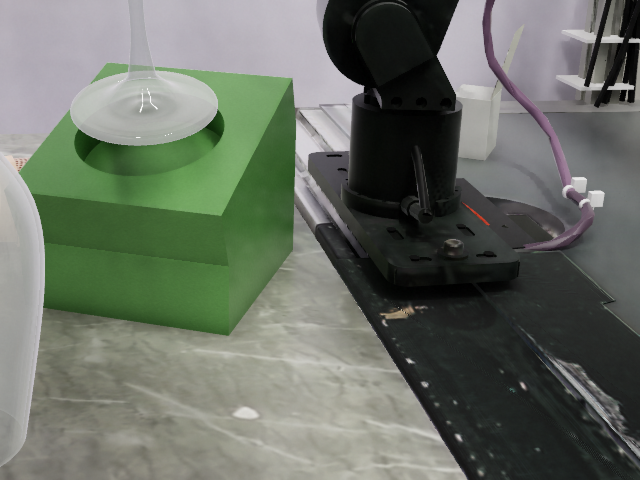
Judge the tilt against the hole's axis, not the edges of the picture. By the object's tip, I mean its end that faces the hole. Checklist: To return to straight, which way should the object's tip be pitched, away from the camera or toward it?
The tip should be pitched 3° away from the camera.
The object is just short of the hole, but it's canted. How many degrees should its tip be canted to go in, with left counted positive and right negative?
-5°
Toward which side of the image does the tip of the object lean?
Left
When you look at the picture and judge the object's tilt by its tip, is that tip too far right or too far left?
The tip is too far left.
